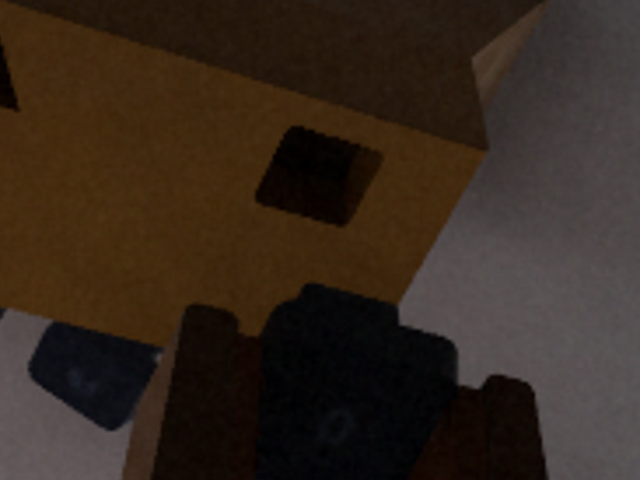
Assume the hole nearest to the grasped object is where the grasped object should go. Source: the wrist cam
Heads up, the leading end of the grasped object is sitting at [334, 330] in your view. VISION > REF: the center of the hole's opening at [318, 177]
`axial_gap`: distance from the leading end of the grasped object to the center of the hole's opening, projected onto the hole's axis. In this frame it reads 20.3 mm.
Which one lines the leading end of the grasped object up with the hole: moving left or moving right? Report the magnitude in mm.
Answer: 0 mm
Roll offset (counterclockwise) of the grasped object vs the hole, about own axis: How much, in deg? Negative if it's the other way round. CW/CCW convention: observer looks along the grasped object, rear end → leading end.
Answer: +1
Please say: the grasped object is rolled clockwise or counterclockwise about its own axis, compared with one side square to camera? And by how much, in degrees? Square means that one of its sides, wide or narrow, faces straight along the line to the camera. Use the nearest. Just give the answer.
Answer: Clockwise, 25 degrees
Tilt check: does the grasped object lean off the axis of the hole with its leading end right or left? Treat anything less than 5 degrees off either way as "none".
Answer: none
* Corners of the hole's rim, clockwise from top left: [290, 123], [387, 153], [346, 229], [250, 201]
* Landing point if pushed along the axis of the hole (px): [322, 181]
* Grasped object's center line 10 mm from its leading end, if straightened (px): [341, 415]
